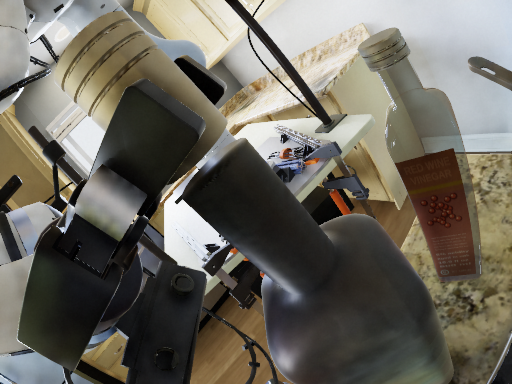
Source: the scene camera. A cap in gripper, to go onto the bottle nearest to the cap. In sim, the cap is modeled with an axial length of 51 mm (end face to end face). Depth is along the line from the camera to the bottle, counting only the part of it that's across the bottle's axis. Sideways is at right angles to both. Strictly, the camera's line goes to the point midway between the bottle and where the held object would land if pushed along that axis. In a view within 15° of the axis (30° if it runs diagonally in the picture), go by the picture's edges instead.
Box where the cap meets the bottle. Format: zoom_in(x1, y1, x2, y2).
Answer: zoom_in(20, 0, 290, 270)
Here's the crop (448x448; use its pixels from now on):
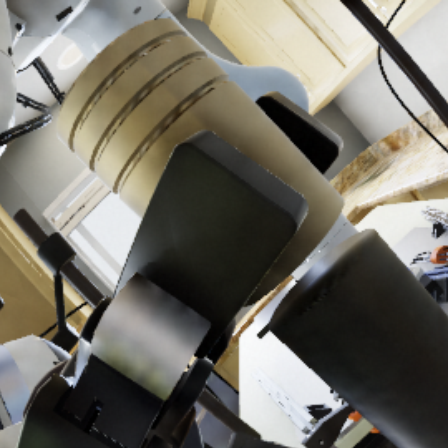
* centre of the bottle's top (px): (320, 277)
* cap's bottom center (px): (290, 250)
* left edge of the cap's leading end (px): (240, 304)
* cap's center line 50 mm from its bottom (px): (117, 80)
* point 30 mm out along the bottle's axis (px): (215, 165)
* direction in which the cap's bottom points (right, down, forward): [0.63, 0.63, 0.46]
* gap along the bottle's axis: 8 mm
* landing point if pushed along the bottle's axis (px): (315, 276)
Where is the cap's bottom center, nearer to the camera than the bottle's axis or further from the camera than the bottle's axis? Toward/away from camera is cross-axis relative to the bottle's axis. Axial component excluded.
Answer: further
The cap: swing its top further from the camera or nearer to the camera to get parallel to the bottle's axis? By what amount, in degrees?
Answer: further, 4 degrees
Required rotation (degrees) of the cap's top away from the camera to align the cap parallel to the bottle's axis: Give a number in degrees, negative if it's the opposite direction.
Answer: 4
